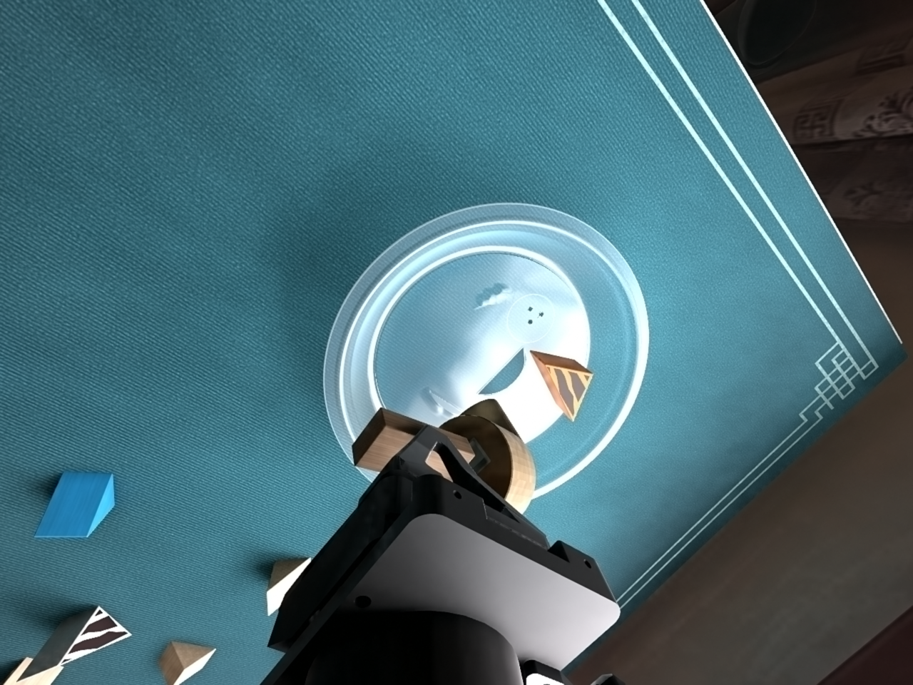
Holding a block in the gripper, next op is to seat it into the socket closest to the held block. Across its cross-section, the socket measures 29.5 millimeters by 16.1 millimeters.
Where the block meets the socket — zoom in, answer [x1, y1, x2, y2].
[370, 360, 570, 560]
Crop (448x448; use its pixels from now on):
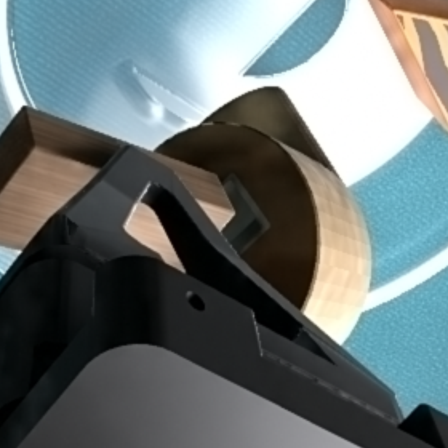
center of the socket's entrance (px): (206, 240)
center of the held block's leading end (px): (194, 230)
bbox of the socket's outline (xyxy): [152, 179, 264, 304]
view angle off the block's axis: 49.8°
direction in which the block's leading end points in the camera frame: [0.73, 0.40, 0.54]
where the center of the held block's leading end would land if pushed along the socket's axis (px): (207, 234)
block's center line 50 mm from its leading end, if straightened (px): (74, 197)

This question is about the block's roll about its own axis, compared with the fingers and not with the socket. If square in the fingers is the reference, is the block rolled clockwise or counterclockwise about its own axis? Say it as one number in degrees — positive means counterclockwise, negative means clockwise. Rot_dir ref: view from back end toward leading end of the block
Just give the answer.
-0.4

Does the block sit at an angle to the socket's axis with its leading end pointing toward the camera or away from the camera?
toward

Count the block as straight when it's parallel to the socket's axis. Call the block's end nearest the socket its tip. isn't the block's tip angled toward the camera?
yes

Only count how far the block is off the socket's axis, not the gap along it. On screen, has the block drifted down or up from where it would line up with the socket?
Up

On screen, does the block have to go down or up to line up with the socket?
Down
